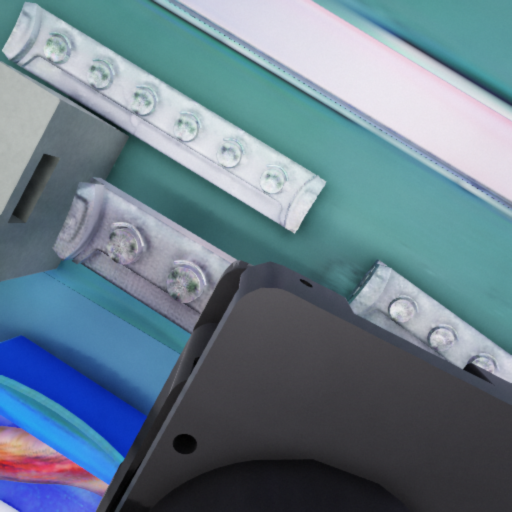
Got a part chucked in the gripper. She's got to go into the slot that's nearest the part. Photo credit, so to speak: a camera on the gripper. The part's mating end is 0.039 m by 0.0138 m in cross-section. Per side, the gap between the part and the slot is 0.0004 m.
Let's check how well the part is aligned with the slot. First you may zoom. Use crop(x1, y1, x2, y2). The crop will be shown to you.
crop(0, 0, 310, 310)
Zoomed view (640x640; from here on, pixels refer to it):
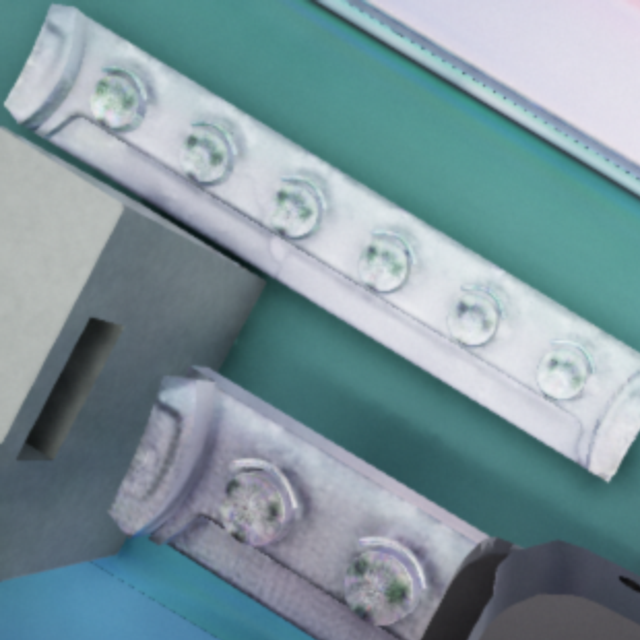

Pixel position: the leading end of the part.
(156, 443)

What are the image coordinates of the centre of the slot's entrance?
(71, 391)

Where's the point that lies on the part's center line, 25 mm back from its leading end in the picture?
(246, 499)

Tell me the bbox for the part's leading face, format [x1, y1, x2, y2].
[110, 366, 206, 517]

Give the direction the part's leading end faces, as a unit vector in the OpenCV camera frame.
[-0.85, -0.51, 0.13]

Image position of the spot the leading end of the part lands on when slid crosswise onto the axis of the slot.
(185, 462)

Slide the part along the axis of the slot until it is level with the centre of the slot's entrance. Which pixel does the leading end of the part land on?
(29, 365)

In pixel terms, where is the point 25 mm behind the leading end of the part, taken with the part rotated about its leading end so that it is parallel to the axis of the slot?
(251, 502)

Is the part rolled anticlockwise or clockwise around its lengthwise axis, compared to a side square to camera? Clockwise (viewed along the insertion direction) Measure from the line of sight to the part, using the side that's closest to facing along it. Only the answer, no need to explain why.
anticlockwise

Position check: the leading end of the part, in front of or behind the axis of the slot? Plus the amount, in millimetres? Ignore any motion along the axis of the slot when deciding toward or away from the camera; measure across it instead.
19.4 mm in front

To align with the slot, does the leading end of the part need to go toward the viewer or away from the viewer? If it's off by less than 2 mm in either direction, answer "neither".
away

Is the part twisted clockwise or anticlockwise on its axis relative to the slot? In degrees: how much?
7 degrees anticlockwise

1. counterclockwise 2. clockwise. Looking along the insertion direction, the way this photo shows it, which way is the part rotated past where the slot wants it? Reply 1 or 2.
1

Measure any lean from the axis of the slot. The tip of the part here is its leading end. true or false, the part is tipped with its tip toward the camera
false

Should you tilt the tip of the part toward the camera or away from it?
toward
